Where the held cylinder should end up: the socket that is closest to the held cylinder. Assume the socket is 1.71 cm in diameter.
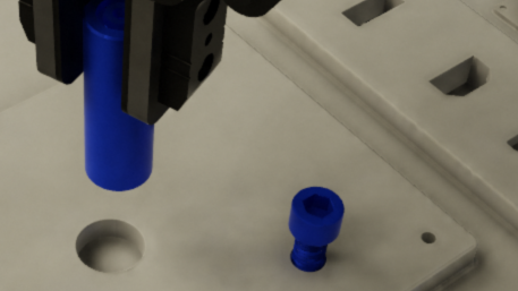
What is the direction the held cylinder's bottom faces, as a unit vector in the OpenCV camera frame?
[-0.05, 0.65, 0.76]
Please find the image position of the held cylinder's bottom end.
[118, 166]
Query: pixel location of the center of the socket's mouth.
[110, 245]
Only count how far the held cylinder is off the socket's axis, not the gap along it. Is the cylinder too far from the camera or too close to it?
Too far from the camera, by 2.6 mm.
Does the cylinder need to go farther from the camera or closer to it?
Closer to the camera, by 2.6 mm.
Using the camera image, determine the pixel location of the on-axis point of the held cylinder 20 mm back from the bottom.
[119, 108]
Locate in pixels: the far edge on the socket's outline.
[111, 219]
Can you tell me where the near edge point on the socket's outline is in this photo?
[109, 272]
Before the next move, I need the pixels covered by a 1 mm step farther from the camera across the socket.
3.1
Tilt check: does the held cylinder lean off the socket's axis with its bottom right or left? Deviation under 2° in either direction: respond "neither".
neither
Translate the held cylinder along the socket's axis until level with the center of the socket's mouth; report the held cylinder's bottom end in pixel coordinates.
[116, 237]
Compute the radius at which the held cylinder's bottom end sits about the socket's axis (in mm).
3.0
